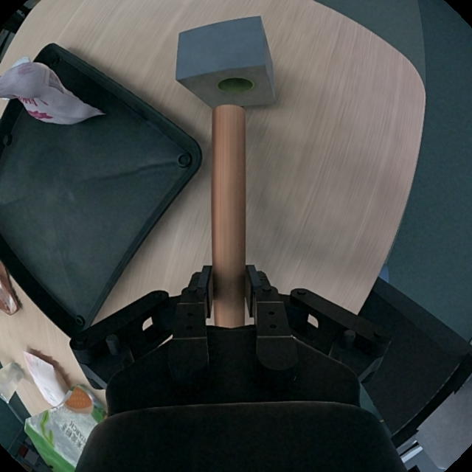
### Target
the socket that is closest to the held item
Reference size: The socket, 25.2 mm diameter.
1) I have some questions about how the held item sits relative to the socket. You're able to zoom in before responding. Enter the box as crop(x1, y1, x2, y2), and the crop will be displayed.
crop(120, 40, 320, 240)
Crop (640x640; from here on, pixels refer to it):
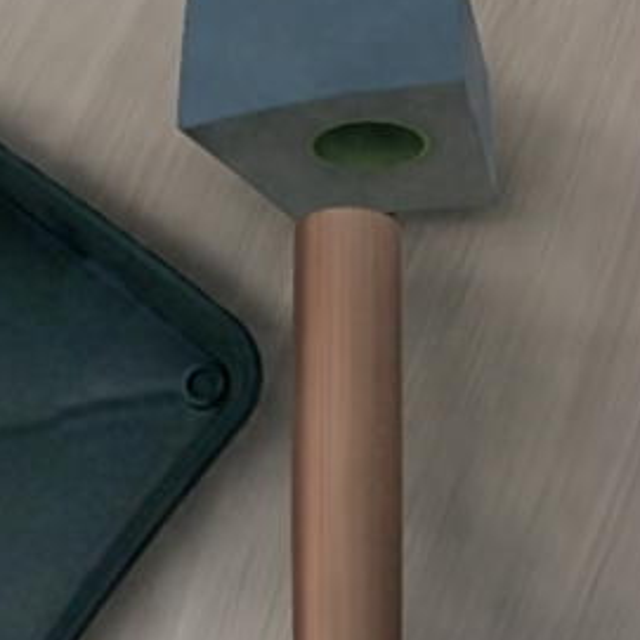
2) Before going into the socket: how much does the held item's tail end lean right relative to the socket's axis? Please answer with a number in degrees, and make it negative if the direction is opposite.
-1
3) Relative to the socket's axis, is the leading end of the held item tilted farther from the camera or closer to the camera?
Farther
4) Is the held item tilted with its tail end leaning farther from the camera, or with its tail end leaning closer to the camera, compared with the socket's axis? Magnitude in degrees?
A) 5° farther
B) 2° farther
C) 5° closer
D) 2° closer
C
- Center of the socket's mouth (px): (368, 146)
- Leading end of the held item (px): (347, 226)
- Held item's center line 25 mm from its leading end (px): (347, 331)
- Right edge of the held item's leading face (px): (401, 227)
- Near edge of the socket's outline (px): (368, 121)
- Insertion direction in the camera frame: [-0.02, -0.97, -0.23]
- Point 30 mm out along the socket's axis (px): (371, 263)
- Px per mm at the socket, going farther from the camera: 1.8
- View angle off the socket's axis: 64°
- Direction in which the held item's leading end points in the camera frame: [0.00, -0.99, -0.15]
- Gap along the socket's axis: 21.6 mm
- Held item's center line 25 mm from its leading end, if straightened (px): (349, 333)
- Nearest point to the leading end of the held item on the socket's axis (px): (370, 229)
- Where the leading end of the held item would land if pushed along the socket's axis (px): (346, 143)
